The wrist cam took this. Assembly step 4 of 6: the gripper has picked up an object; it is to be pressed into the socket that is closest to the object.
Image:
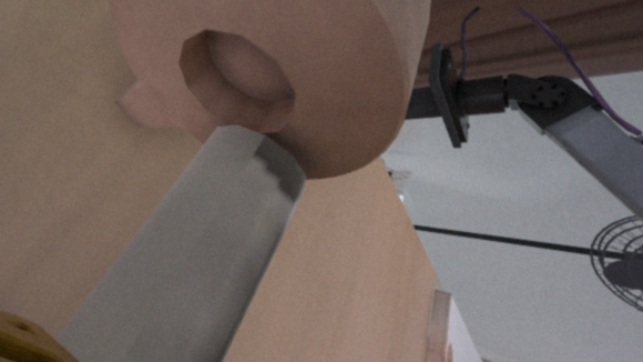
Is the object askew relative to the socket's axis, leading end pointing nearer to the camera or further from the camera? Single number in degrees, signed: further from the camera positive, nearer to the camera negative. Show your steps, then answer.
If it were straight, the object would be seen about 62° from end-on
It's seen about 62° from end-on
Its tail end leans 62 - 62 = 0°
Final answer: 0
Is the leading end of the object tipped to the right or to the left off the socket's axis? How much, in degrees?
right, 3°
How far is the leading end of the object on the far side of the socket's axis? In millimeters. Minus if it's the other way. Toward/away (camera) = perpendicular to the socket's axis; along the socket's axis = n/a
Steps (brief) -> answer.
Leading end at (256, 162), socket at (233, 89)
Gap along the axis ≈ 4.1 mm
Pushed straight in, it lands at (262, 150)
Its miss has a component of 36.5 px further from the camera
Scale that way ≈ 2.37 px/mm
Offset = 36.5 / 2.37 = 15.4 mm
Final answer: 15.4
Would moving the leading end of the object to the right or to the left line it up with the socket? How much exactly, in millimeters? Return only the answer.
left, 13.3 mm
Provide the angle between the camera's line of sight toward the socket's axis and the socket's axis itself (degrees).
52°
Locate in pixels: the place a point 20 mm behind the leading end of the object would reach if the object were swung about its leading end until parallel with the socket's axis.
(216, 234)
